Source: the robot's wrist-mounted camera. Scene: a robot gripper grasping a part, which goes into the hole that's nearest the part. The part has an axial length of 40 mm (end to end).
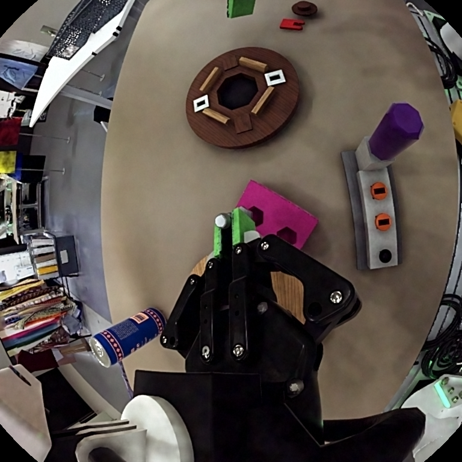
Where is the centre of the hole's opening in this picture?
(253, 217)
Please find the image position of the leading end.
(243, 218)
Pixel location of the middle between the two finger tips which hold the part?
(235, 220)
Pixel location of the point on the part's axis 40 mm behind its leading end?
(220, 221)
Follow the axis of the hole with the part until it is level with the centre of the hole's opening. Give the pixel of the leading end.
(253, 216)
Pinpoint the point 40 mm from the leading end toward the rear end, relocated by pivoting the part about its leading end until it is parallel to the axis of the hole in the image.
(223, 220)
